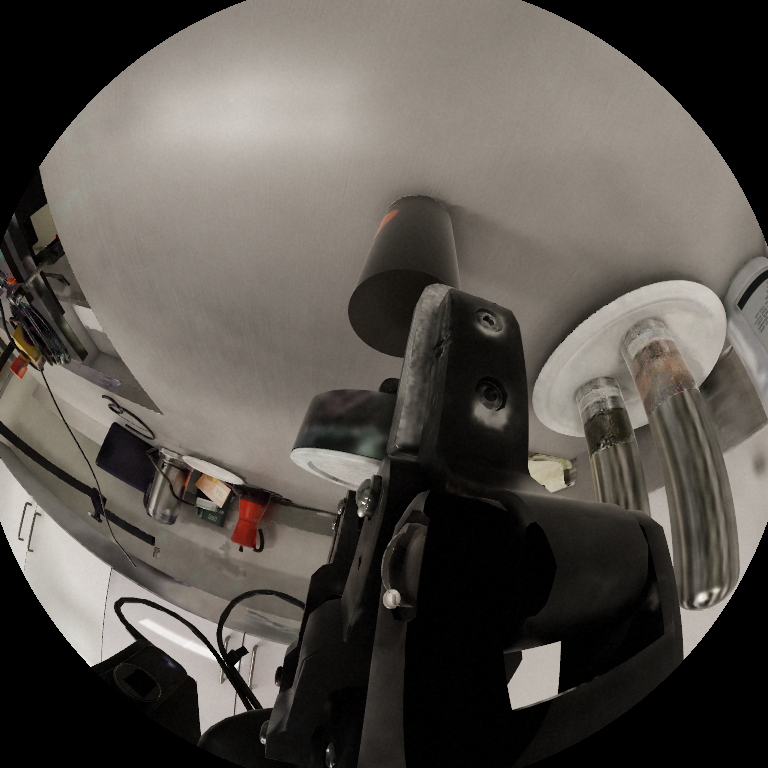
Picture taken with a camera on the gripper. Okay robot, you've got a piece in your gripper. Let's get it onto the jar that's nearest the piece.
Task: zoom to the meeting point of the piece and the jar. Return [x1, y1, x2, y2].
[200, 180, 550, 530]
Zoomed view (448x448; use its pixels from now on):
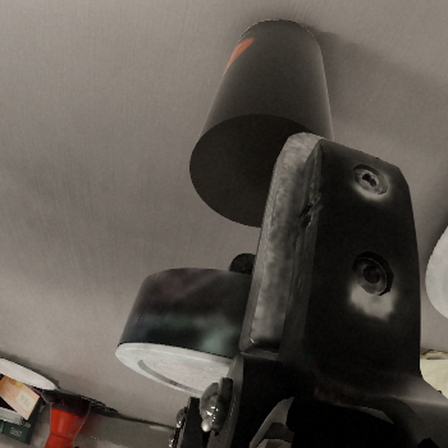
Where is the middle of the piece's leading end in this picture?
(243, 324)
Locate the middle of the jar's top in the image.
(262, 178)
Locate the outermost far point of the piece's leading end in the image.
(240, 353)
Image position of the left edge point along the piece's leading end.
(141, 299)
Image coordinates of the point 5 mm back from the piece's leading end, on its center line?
(237, 350)
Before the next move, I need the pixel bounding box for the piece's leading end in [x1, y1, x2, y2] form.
[139, 268, 353, 359]
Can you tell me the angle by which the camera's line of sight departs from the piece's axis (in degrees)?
71 degrees
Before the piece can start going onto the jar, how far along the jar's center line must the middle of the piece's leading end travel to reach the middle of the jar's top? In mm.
44.9 mm
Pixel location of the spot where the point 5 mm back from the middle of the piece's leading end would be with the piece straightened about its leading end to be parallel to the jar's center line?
(239, 349)
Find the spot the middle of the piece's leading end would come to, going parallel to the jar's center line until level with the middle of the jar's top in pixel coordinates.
(264, 169)
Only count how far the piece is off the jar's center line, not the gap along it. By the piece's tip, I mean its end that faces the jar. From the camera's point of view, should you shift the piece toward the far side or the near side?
The far side
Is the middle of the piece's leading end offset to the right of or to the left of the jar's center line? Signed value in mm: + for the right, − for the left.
0.2
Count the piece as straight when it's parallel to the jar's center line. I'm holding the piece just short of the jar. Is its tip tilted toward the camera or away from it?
Toward the camera.
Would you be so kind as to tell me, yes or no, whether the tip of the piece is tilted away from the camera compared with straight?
No
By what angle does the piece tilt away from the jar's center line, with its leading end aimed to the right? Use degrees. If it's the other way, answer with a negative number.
5
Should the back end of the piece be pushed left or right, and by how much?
Right, 5°
